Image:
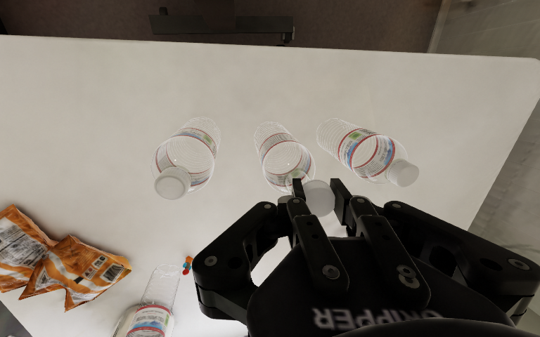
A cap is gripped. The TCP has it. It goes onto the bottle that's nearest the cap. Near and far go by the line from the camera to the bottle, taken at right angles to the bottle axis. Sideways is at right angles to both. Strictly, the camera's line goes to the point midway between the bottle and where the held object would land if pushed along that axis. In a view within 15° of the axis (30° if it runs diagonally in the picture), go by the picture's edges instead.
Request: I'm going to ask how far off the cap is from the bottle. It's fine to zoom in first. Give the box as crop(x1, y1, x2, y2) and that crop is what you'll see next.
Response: crop(250, 140, 360, 250)
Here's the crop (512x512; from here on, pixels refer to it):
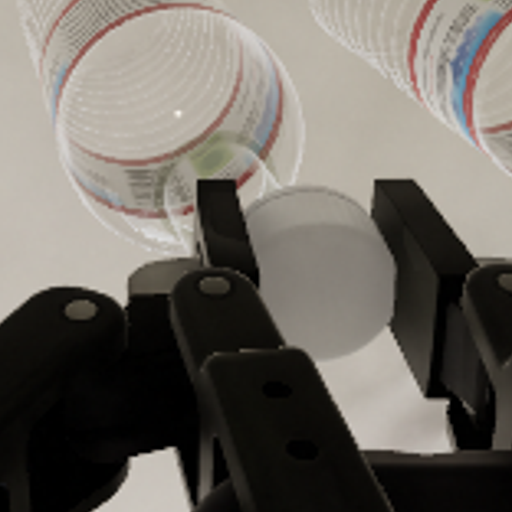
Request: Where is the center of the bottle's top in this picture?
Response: (216, 191)
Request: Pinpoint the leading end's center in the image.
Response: (301, 254)
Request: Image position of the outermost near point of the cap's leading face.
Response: (263, 194)
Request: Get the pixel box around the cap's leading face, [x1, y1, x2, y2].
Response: [223, 184, 380, 321]
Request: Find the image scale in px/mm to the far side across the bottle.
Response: 3.7
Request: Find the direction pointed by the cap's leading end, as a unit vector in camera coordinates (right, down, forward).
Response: [0.04, -0.33, 0.94]
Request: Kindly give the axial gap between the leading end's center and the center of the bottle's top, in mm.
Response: 43.6 mm
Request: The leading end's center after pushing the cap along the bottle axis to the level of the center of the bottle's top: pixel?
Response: (229, 153)
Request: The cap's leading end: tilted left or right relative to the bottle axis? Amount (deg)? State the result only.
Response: right, 7 degrees
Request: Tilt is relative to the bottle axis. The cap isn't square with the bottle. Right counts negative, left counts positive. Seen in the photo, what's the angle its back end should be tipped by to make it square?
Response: -7°
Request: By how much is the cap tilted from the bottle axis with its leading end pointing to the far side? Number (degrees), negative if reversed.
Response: 10
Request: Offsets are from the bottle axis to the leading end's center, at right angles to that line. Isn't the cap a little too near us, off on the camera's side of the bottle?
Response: Yes
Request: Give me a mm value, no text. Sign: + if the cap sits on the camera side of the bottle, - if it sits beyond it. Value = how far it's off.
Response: 6.7
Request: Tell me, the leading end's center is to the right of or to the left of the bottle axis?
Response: right
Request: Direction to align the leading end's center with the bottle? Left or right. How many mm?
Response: left, 7.1 mm
